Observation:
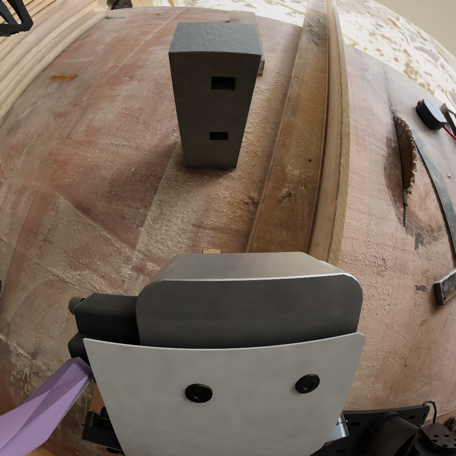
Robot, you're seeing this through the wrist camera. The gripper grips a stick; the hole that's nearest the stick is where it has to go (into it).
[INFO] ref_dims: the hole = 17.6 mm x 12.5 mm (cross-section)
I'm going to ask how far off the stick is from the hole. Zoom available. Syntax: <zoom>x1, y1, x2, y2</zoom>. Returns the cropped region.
<zoom>50, 60, 280, 290</zoom>
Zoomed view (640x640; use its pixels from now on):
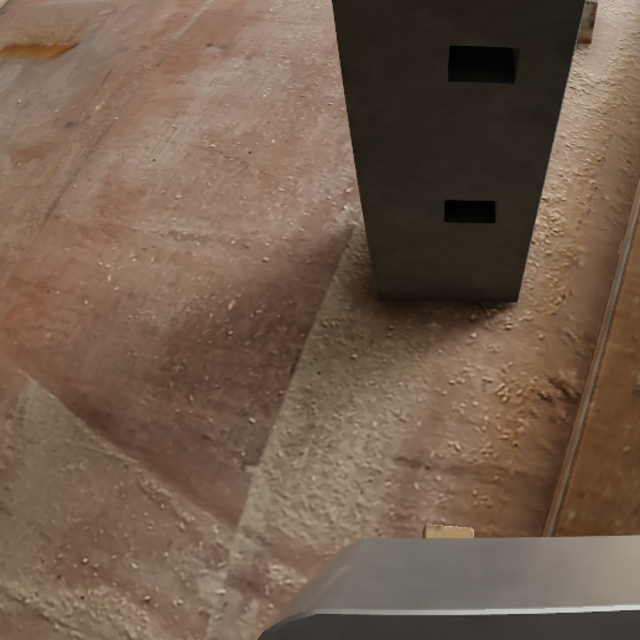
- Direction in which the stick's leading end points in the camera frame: [-0.02, -0.96, 0.28]
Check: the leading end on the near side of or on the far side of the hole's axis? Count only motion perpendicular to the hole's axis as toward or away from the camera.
Near side
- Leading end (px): (447, 527)
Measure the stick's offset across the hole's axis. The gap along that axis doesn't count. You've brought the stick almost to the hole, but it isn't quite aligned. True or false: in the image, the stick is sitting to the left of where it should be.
True
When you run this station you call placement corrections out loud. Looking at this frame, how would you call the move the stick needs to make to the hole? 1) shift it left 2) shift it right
2
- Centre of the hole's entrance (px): (470, 211)
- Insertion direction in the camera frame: [-0.02, -0.97, 0.26]
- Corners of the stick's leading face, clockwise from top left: (424, 523), (473, 525), (469, 530), (422, 529)
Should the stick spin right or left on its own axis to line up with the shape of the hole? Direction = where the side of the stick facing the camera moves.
Left
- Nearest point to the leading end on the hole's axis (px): (473, 534)
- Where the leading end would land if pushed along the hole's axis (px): (449, 190)
